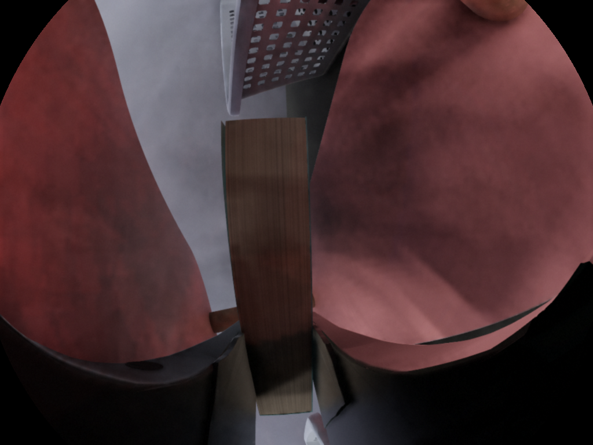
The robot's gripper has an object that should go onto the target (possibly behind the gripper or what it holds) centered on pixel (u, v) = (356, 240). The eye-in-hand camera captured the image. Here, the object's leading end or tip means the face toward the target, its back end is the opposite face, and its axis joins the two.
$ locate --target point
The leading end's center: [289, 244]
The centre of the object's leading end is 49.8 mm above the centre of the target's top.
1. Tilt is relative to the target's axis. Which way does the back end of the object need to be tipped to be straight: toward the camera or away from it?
The back end needs to be tipped toward the camera.
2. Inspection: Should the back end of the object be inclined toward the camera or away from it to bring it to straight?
The back end should be inclined 10° toward the camera.
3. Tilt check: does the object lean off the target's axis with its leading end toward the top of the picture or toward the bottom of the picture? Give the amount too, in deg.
10° down
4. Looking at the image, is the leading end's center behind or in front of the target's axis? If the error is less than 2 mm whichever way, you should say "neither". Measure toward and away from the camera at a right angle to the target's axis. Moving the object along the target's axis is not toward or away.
behind
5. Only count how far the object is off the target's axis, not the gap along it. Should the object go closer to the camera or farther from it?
Closer
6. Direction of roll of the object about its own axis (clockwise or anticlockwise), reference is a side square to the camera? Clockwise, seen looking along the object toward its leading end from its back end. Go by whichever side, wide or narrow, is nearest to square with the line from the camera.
clockwise
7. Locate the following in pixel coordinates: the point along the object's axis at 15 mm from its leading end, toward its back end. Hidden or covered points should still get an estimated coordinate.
[270, 245]
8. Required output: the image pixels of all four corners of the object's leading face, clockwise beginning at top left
[306, 116], [312, 412], [286, 275], [281, 176]
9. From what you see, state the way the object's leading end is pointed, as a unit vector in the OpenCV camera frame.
[0.99, -0.05, 0.10]
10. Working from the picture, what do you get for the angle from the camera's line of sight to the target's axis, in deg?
59
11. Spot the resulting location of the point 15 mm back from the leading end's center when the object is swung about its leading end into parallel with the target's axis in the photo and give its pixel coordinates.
[271, 249]
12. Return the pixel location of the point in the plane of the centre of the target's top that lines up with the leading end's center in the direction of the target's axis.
[345, 231]
